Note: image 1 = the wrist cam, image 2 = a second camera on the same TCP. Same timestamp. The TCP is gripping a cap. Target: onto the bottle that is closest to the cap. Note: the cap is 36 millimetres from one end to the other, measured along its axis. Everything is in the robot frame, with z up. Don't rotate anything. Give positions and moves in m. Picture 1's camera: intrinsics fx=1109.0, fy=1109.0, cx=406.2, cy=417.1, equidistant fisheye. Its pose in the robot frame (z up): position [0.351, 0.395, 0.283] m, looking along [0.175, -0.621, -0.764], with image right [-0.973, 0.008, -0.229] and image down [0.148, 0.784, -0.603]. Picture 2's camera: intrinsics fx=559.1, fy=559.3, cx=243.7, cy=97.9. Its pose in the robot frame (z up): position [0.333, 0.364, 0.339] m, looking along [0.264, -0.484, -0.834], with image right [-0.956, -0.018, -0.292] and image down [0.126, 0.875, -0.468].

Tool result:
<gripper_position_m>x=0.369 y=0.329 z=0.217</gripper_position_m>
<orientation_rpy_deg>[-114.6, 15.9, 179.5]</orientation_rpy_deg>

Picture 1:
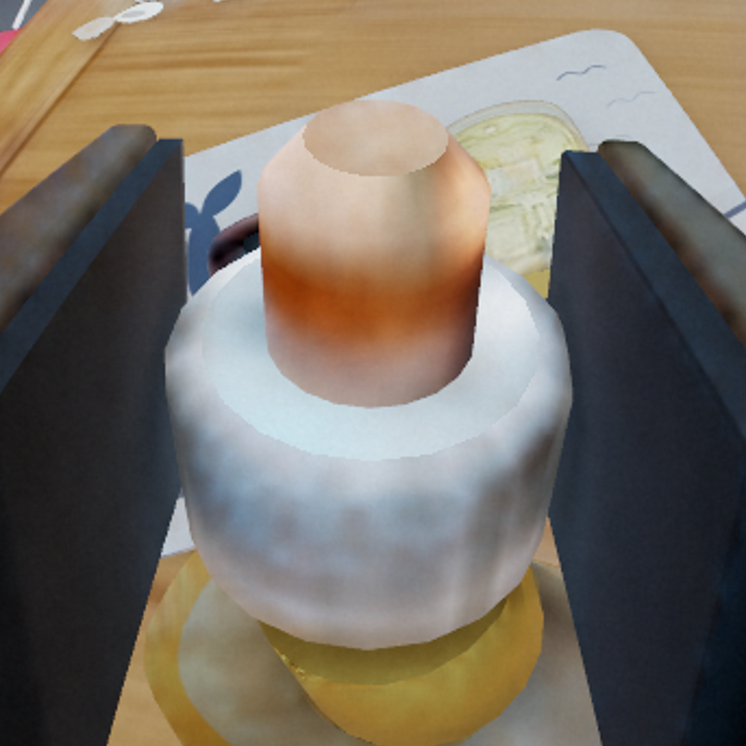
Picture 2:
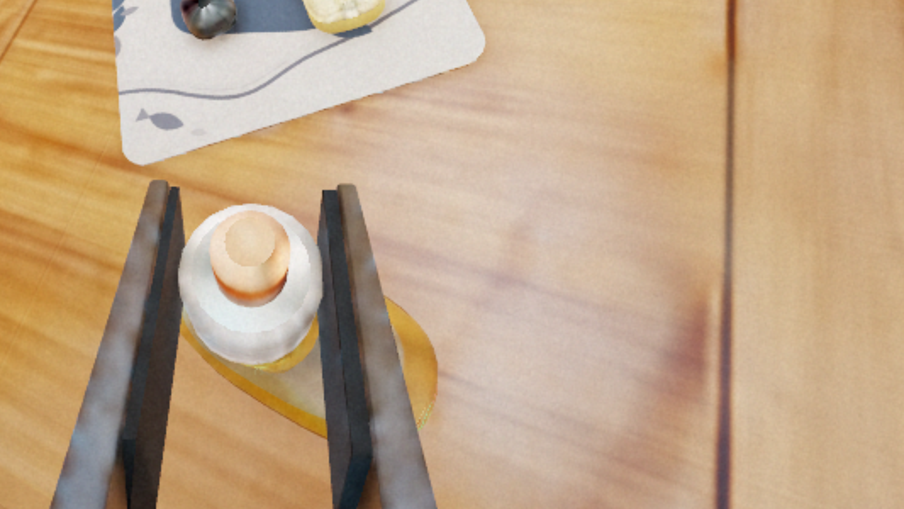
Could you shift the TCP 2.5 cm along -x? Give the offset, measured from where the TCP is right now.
x=-0.025 y=0.000 z=0.000

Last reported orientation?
[-114.6, 15.9, 179.5]

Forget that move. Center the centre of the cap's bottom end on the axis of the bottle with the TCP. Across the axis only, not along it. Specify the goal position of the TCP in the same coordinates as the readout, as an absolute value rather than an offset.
x=0.369 y=0.332 z=0.217
